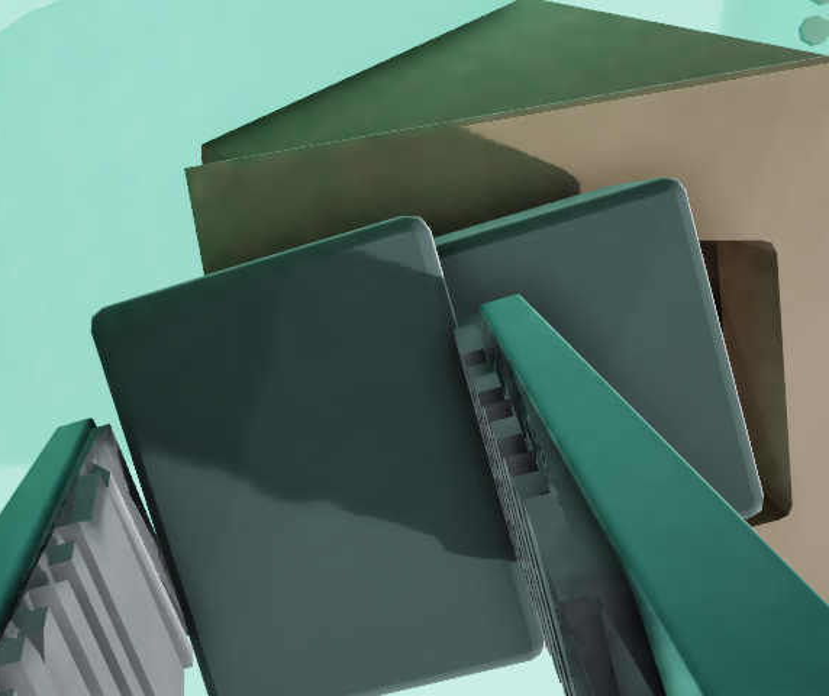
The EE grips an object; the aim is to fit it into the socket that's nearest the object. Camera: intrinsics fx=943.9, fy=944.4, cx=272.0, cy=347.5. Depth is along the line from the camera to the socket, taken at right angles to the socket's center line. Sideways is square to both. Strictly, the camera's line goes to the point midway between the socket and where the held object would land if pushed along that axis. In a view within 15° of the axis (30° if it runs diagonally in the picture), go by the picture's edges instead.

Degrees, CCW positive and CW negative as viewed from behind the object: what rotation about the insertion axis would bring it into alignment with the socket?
-8°

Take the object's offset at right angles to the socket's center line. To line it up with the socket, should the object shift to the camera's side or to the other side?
the other side

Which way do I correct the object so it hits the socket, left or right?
right

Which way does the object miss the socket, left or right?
left

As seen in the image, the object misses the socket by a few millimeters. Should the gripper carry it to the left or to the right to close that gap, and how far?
To the right, 13.0 mm

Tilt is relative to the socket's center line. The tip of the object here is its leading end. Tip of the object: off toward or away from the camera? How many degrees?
Away, 5°

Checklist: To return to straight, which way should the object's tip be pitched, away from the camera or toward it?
The tip should be pitched 5° toward the camera.

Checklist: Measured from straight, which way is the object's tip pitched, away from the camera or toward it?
The tip is pitched 5° away from the camera.

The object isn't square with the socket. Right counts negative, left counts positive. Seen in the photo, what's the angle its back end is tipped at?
-2°

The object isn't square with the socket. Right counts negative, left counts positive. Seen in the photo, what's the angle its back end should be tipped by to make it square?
2°
